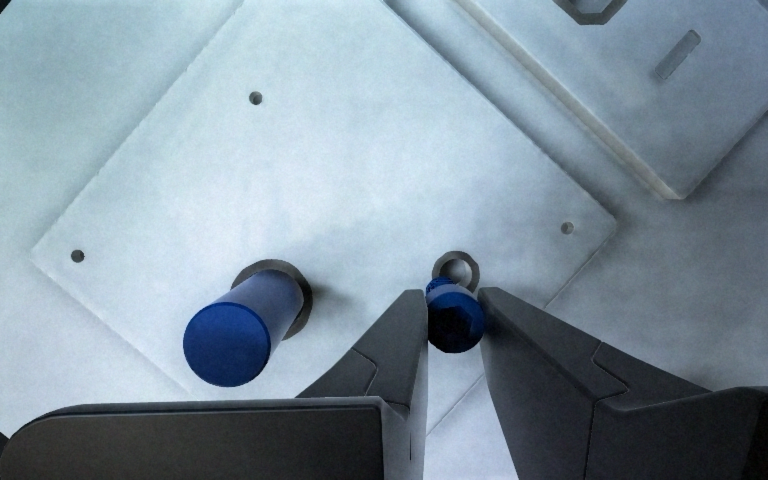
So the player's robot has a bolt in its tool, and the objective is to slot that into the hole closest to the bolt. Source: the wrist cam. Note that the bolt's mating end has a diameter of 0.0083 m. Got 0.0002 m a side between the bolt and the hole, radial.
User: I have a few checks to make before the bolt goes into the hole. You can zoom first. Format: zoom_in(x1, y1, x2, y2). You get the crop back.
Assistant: zoom_in(370, 220, 480, 330)
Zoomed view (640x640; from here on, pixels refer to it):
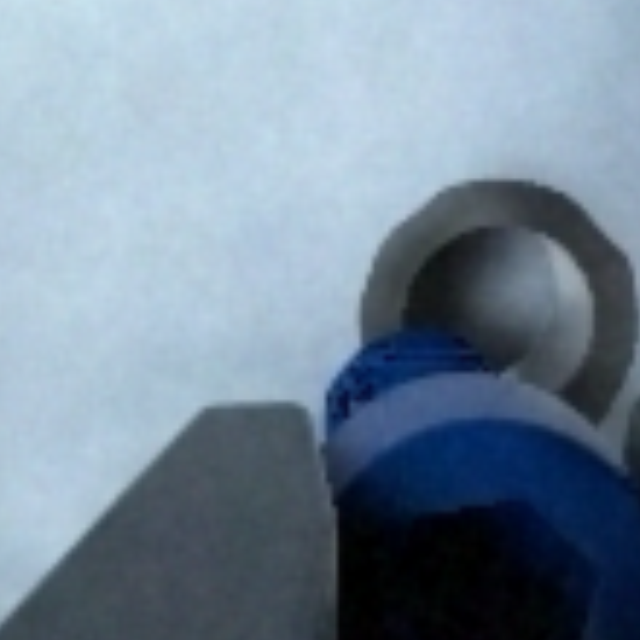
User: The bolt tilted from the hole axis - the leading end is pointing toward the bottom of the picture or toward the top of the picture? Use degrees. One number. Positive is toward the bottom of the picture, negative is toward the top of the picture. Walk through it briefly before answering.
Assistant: Leading end at (416,418)
20 mm back along its center line: (465,537)
If it were straight, that would be at (491,517)
The difference has a component of 19.4 px toward the bottom of the picture
At about 26.36 px/mm, that's 19.4 / 26.36 = 0.7 mm
Its back end leans asin(0.7 / 20) = 2° that way, so its leading end points toward the top of the picture
Final answer: -2
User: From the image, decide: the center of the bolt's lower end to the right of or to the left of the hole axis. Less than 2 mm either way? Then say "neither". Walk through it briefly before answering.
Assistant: Leading end at (416,418), hole at (500,321)
Gap along the axis ≈ 3.9 mm
Pushed straight in, it lands at (404,402)
Its miss has a component of 94.8 px to the left
Scale that way ≈ 21.95 px/mm
Offset = 94.8 / 21.95 = 4.3 mm
Final answer: Left
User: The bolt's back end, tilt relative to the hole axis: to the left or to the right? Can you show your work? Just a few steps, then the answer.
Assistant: Leading end at (416,418)
20 mm back along its center line: (465,537)
If it were straight, that would be at (491,517)
The difference has a component of 25.4 px to the left
At about 26.65 px/mm, that's 25.4 / 26.65 = 1.0 mm
Its back end leans asin(1.0 / 20) = 3° that way, so its leading end points to the right
Final answer: Left
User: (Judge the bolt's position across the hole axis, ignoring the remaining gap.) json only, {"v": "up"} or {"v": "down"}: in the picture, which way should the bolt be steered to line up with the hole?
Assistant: {"v": "up"}
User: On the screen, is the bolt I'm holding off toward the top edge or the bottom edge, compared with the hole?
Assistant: bottom
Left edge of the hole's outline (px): (402,321)
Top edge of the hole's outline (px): (501,224)
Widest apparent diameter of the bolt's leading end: 189 px
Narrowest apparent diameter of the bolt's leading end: 182 px
